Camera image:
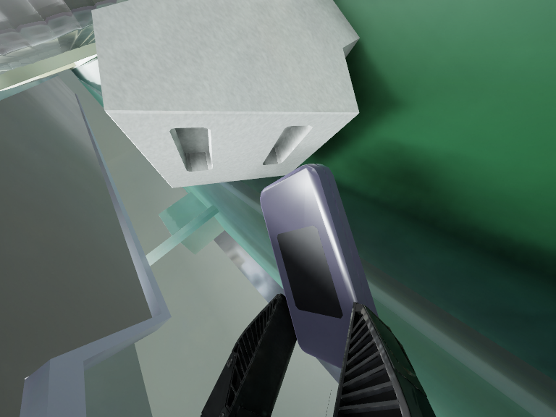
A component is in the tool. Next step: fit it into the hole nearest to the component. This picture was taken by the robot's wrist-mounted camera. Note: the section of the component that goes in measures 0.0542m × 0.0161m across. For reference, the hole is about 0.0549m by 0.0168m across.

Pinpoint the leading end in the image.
[288, 177]

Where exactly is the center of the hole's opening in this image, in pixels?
[283, 149]

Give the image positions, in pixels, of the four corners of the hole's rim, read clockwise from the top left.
[286, 126], [314, 125], [281, 163], [261, 165]

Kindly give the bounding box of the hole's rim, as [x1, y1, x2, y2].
[261, 125, 314, 165]

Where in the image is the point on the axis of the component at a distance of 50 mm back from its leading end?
[311, 255]

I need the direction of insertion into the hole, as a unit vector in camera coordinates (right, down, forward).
[-0.20, -0.98, 0.09]

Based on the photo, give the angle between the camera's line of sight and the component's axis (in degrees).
76°

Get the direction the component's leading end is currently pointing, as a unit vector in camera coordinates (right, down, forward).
[-0.27, -0.96, 0.11]

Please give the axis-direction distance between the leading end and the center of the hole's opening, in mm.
20.0 mm

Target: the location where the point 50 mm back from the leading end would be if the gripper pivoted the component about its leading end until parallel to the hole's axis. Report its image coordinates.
[305, 256]

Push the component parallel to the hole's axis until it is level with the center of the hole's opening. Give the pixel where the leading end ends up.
[281, 147]

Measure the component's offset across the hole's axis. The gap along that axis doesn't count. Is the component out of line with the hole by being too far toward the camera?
Yes

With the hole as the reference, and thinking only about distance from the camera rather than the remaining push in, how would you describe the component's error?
Closer to the camera than the target

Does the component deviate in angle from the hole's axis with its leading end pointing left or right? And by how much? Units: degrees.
left, 4°

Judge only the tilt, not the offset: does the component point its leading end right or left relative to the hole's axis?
left

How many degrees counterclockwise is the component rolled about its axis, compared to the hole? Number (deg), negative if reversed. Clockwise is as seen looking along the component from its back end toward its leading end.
-21
